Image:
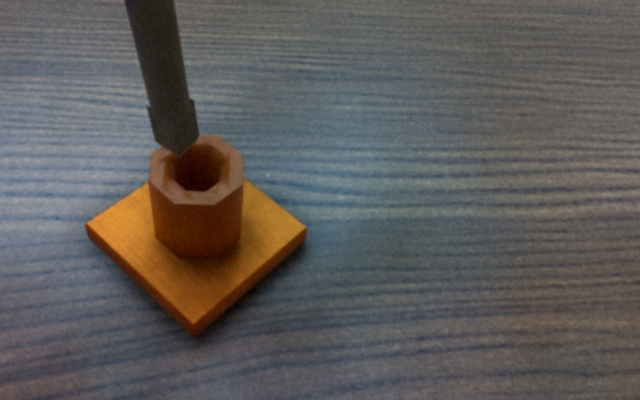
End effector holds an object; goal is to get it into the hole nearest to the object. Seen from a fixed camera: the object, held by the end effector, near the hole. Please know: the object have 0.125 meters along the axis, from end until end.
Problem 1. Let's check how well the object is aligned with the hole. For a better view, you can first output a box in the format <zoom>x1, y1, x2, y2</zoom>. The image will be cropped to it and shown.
<zoom>60, 40, 280, 260</zoom>
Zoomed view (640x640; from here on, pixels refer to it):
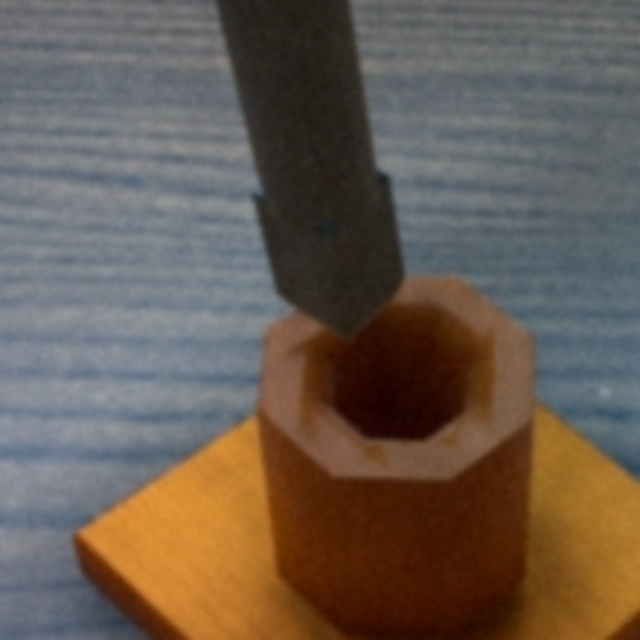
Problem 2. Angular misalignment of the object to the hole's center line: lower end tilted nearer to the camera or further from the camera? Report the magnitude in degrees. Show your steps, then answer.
Lower end at (345,305)
30 mm back along its center line: (295,54)
If it were straight, that would be at (327,32)
The difference has a component of 20.3 px nearer to the camera
At about 8.88 px/mm, that's 20.3 / 8.88 = 2.3 mm
Its rear end leans asin(2.3 / 30) = 4° that way, so its lower end points further from the camera
Final answer: 4° further
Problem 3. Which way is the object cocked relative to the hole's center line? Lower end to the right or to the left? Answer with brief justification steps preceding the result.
Lower end at (345,305)
30 mm back along its center line: (295,54)
If it were straight, that would be at (327,32)
The difference has a component of 32.7 px to the left
At about 13.92 px/mm, that's 32.7 / 13.92 = 2.3 mm
Its rear end leans asin(2.3 / 30) = 4° that way, so its lower end points to the right
Final answer: Right
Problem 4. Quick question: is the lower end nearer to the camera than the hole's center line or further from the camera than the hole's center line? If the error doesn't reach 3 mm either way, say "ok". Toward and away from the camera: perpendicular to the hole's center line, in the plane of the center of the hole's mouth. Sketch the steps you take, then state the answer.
Lower end at (345,305), hole at (399,371)
Gap along the axis ≈ 15.8 mm
Pushed straight in, it lands at (353,418)
Its miss has a component of 44.8 px nearer to the camera
Scale that way ≈ 8.07 px/mm
Offset = 44.8 / 8.07 = 5.6 mm
Final answer: Nearer
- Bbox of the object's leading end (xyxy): [287, 261, 402, 350]
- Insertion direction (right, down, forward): [-0.13, 0.61, 0.78]
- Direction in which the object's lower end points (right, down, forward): [-0.07, 0.54, 0.84]
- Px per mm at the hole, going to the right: 10.5
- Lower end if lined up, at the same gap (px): (395,258)
